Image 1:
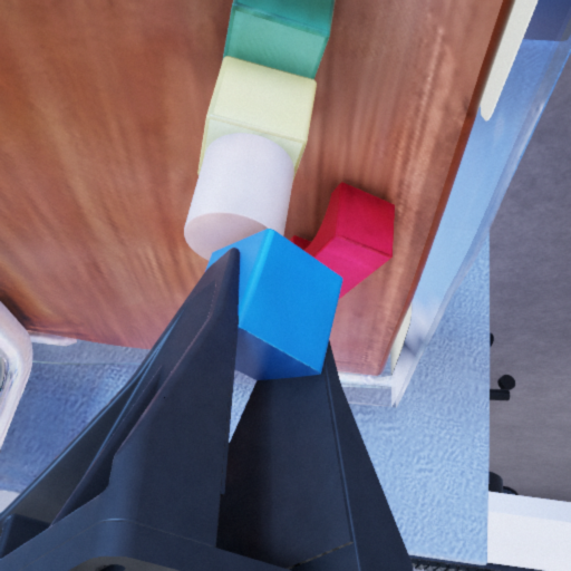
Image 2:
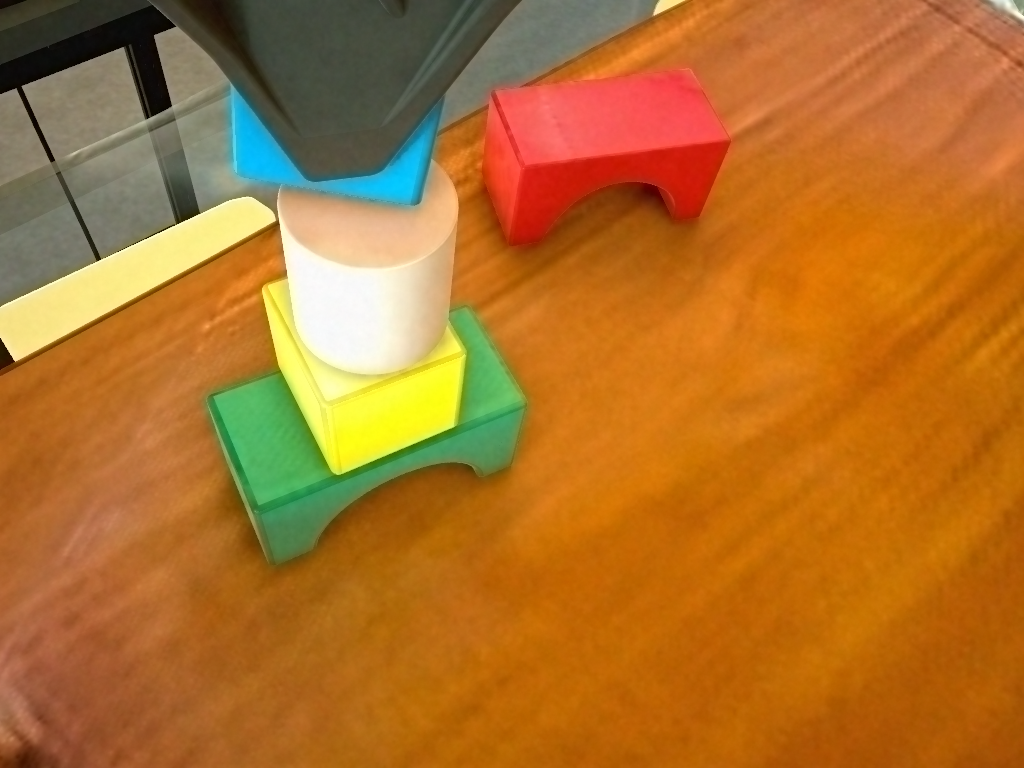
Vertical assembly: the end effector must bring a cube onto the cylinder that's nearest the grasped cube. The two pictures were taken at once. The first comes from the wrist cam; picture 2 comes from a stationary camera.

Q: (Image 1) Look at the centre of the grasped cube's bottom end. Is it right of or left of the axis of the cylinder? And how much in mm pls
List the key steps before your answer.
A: Leading end at (276, 265), cylinder at (232, 243)
Gap along the axis ≈ 3.4 mm
Pushed straight on, it lands at (278, 255)
Its miss has a component of 47.5 px right
Scale that way ≈ 3.44 px/mm
Offset = 47.5 / 3.44 = 13.8 mm
Final answer: right, 13.8 mm
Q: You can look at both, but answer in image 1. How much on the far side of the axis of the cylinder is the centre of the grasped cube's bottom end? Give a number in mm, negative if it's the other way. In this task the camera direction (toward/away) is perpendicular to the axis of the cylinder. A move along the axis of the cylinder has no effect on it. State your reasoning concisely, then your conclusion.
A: Image 1: leading end at (276, 265), cylinder at (232, 243)
Image 2: leading end at (338, 124), cylinder at (369, 199)
Let g be the gap along the axis, d the offset away from image 1's camera, and s the offset to the right in image 1
s ≈ 13.8 mm
In image 1 it looks 3.5 mm out along the axis: 0.84 g + 0.55 d - 0.03 s = 3.5
In image 2 it looks -4.7 mm across the axis (right is positive): 0.89 d - 0.45 s = -4.7
Solving: g = 3.5 mm, d = 1.7 mm
Final answer: 1.7
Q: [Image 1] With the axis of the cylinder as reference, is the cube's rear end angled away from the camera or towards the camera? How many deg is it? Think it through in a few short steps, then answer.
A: Leading end at (276, 265)
20 mm back along its center line: (257, 327)
If it were straight, that would be at (266, 326)
The difference has a component of 2.4 px away from the camera
At about 1.59 px/mm, that's 2.4 / 1.59 = 1.5 mm
Its rear end leans asin(1.5 / 20) = 4° that way, so its leading end points towards the camera
Final answer: away, 4°
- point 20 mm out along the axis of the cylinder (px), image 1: (218, 303)
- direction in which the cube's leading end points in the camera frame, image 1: [0.25, -0.86, 0.44]
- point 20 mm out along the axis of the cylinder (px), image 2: (366, 100)
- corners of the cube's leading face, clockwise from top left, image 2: (259, 45), (431, 78), (421, 208), (231, 177)
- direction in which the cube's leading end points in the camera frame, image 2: [-0.23, 0.47, 0.85]
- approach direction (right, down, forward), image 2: [-0.11, 0.53, 0.84]
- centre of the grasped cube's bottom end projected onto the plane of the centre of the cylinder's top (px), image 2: (339, 140)
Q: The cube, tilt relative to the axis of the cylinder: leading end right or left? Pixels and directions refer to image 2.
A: left
